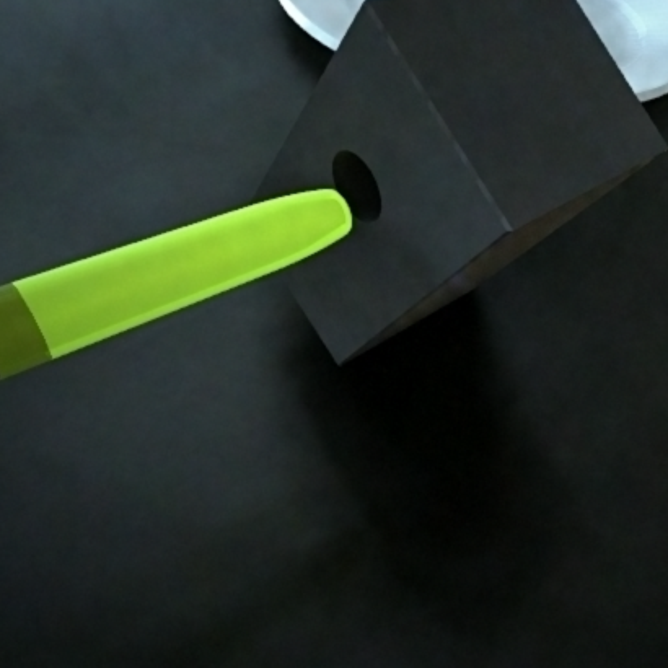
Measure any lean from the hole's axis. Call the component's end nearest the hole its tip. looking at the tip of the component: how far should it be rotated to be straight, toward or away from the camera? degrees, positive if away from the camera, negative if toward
+4°
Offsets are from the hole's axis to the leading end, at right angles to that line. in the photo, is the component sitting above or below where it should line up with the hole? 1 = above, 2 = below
2
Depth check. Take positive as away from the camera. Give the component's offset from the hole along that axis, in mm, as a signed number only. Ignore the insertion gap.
+2.3
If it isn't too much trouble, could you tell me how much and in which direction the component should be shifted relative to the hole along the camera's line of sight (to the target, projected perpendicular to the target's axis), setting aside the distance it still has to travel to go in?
2.3 mm toward the camera
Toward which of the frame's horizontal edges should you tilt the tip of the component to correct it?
Toward the top edge
